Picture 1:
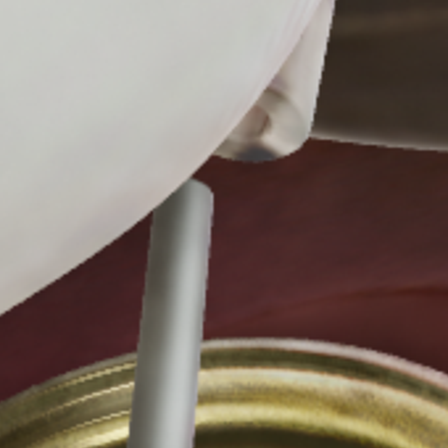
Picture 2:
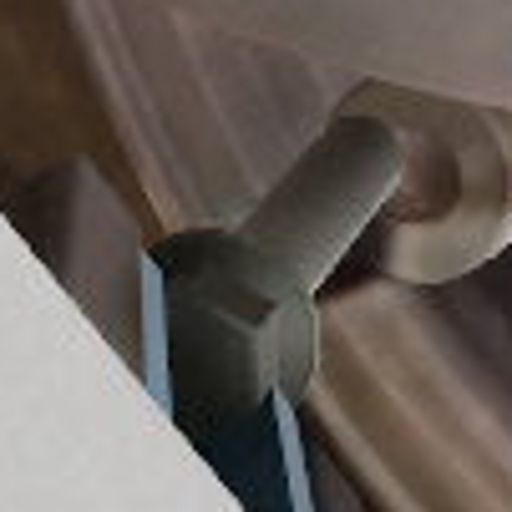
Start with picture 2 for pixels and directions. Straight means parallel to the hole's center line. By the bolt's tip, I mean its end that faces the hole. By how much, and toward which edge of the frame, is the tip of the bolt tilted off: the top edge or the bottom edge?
4° toward the top edge

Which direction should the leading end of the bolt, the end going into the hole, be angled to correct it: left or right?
right

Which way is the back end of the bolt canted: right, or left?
It's canted right.

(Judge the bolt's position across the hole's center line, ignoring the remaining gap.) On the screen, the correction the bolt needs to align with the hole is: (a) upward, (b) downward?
(b) downward

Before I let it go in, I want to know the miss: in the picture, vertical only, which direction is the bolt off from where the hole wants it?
Up
